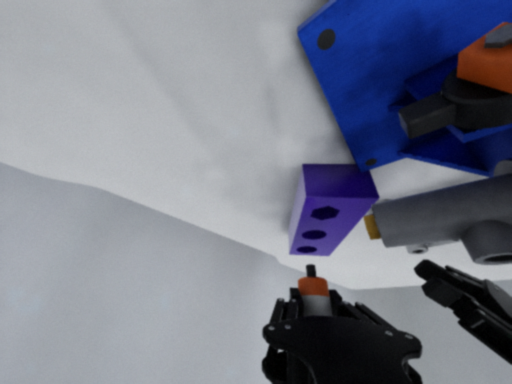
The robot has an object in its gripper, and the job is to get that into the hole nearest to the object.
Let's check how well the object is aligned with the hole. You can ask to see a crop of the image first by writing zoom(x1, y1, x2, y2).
zoom(240, 190, 370, 320)
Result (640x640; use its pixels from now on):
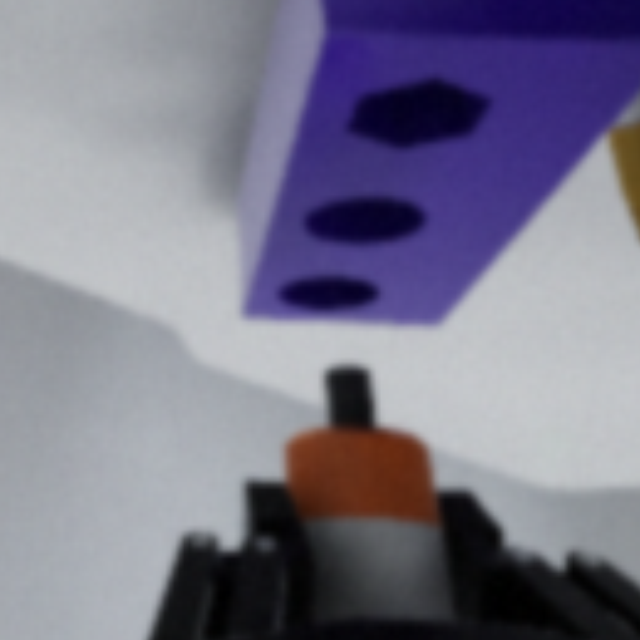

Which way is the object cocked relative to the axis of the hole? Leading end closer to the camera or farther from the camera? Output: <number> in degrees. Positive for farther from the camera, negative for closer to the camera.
0

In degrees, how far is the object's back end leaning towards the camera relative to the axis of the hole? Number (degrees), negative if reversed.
0
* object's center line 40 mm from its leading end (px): x=372, y=606
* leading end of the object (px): x=346, y=370
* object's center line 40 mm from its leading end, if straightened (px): x=370, y=606

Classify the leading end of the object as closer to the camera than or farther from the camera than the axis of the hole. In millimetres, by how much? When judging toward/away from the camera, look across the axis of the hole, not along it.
Can't tell exactly from this view: probably between 9.0 mm closer and 3.0 mm farther. I'd look again from closer, or from another side.
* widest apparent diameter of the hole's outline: 122 px
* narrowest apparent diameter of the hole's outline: 46 px
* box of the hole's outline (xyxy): [303, 197, 426, 244]
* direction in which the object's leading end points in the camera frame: [0.05, -0.81, 0.58]
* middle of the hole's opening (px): x=364, y=222
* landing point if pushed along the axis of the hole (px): x=331, y=220
